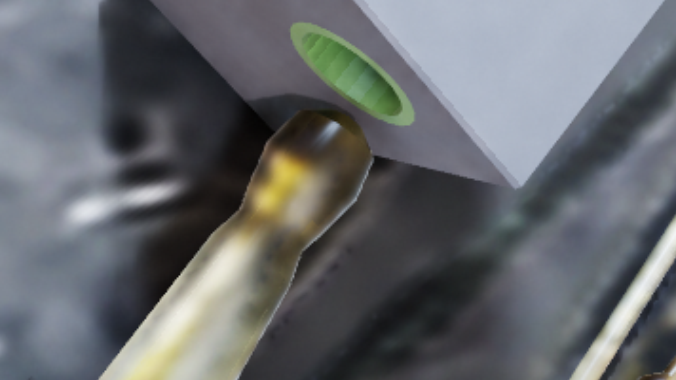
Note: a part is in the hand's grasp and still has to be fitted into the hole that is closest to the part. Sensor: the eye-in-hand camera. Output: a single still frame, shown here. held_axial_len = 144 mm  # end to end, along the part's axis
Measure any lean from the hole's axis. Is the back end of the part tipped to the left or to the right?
right

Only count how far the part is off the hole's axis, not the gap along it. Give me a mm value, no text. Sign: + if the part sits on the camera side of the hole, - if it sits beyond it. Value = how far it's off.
-9.7

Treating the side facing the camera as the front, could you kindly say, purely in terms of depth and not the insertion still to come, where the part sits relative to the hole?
Behind it

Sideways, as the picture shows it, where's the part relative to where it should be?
Too far right

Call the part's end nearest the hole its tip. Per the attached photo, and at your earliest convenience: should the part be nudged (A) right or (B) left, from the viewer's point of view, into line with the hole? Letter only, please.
B
